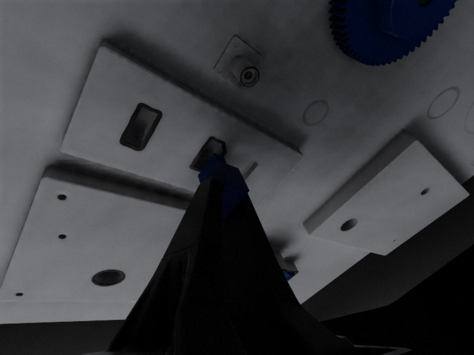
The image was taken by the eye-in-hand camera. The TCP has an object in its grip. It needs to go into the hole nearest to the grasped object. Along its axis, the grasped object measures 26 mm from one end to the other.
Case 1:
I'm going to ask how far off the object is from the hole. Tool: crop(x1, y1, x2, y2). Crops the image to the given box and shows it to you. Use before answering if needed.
crop(150, 130, 250, 230)
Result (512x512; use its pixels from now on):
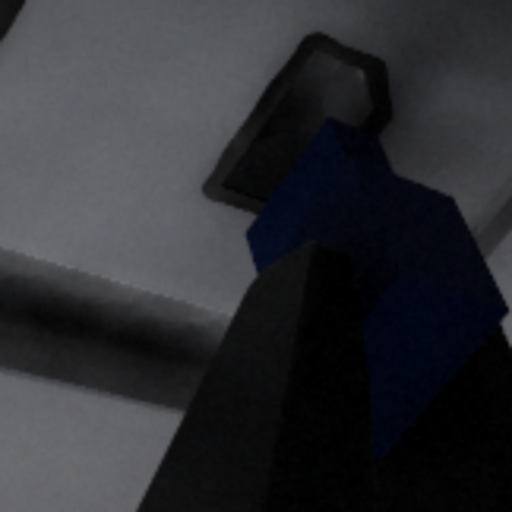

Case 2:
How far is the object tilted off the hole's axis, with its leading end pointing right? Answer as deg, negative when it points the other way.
-1

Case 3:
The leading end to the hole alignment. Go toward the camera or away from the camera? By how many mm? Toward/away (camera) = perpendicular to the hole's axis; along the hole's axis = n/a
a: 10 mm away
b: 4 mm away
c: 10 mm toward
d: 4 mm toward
d

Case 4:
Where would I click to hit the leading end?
(318, 189)

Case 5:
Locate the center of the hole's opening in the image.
(307, 136)

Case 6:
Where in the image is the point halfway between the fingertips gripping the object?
(355, 281)

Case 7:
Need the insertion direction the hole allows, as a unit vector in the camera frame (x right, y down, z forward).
[-0.29, -0.65, 0.71]

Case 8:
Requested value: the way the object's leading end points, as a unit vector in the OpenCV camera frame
[-0.31, -0.65, 0.70]

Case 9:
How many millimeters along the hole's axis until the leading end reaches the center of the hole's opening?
4 mm

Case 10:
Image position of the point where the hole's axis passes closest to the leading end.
(315, 159)

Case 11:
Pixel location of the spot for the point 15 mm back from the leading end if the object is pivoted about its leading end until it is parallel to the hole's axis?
(354, 286)

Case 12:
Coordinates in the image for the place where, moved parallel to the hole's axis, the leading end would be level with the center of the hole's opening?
(310, 166)
